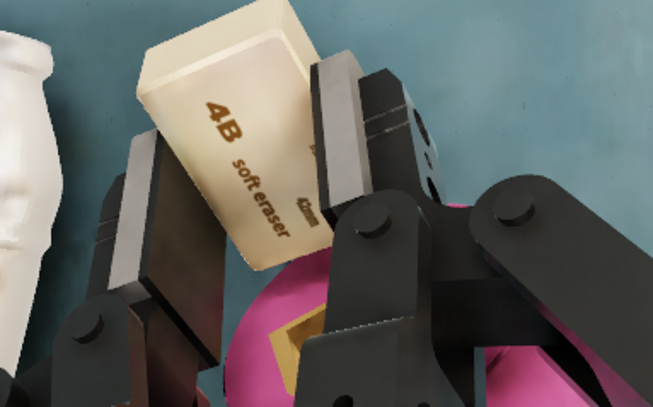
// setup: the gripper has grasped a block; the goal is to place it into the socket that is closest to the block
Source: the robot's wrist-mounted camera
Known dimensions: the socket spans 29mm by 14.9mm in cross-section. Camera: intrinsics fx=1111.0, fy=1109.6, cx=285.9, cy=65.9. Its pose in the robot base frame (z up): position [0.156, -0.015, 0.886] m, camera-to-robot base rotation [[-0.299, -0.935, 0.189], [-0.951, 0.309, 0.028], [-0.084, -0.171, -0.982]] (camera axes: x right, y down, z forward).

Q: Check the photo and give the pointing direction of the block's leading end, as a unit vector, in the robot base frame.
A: [-0.76, -0.18, -0.62]

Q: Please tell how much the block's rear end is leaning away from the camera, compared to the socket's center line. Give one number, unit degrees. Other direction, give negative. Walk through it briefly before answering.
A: Leading end at (323, 230)
30 mm back along its center line: (244, 105)
If it were straight, that would be at (246, 97)
The difference has a component of 5.1 px towards the camera
At about 2.37 px/mm, that's 5.1 / 2.37 = 2.2 mm
Its rear end leans asin(2.2 / 30) = 4° that way, so its leading end points away from the camera
=> -4

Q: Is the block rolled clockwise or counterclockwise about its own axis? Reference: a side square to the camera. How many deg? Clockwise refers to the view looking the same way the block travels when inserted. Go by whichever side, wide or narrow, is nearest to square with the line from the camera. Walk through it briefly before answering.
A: Across its leading end, its midline runs from (257, 255) to (390, 204)
Square to the camera, that would run from (260, 270) to (385, 190)
So it's rolled about 20° clockwise
=> 20° clockwise

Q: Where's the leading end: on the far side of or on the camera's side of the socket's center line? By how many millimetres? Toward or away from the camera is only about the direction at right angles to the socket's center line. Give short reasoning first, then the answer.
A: Leading end at (323, 230), socket at (371, 313)
Gap along the axis ≈ 6.2 mm
Pushed straight in, it lands at (338, 255)
Its miss has a component of 66.0 px away from the camera
Scale that way ≈ 3.3 px/mm
Offset = 66.0 / 3.3 = 20.0 mm
=> 20.0 mm to the far side

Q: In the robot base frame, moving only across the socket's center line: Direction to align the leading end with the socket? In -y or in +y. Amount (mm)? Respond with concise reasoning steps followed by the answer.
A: Move right ≈ 0.0 mm, along [0.22, -0.98, -0.03]
Move away from the camera ≈ -20.0 mm, along [0.54, 0.15, -0.83]
y: 0.0 × -0.98 + -20.0 × 0.15 = -3.0 mm
=> 3.0 mm -y

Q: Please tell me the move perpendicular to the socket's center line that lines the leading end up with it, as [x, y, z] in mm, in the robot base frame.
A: [-10.8, -2.9, 16.6]

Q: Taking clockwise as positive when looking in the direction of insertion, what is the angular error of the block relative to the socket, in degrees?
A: 16°

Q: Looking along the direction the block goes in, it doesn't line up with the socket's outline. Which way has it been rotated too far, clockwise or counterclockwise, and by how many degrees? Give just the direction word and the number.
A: clockwise 16
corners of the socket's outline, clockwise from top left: (285, 330), (433, 248), (463, 294), (304, 383)
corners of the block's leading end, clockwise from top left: (259, 232), (388, 182), (393, 227), (256, 279)
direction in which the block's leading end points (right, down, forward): [0.45, 0.76, 0.46]
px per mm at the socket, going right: 6.1
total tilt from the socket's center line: 5°
